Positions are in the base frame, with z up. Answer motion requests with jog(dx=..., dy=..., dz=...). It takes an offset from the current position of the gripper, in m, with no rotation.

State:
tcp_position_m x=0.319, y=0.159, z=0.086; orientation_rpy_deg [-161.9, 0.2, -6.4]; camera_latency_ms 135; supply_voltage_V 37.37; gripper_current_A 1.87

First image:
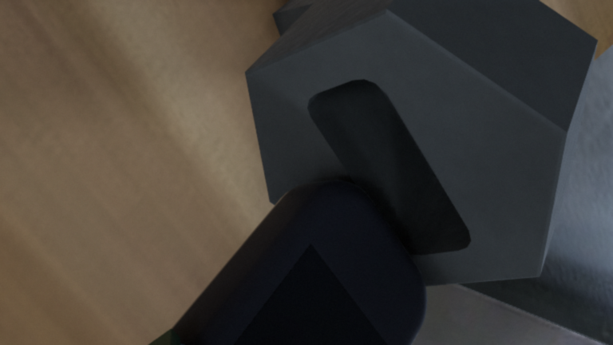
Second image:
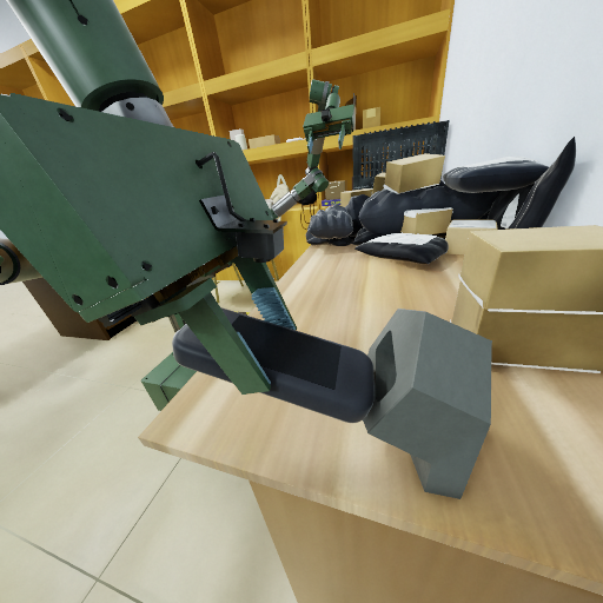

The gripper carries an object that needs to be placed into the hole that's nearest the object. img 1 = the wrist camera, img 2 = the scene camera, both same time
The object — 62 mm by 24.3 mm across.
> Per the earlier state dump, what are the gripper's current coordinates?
x=0.319, y=0.159, z=0.086
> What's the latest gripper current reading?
1.87 A
